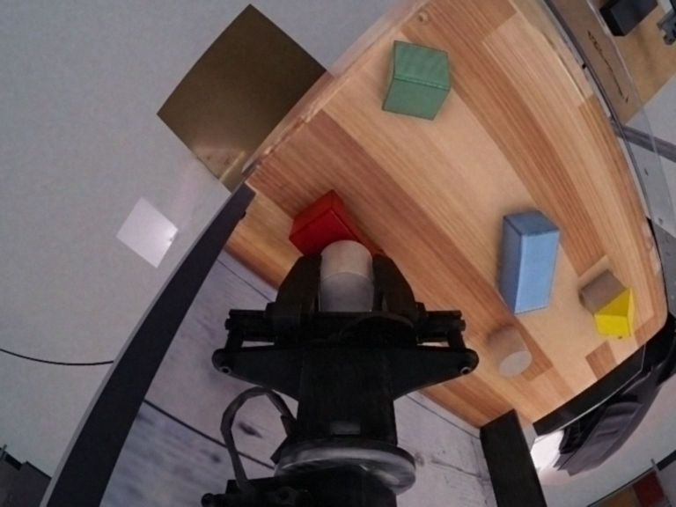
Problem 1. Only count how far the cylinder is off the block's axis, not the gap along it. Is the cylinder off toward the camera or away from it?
toward
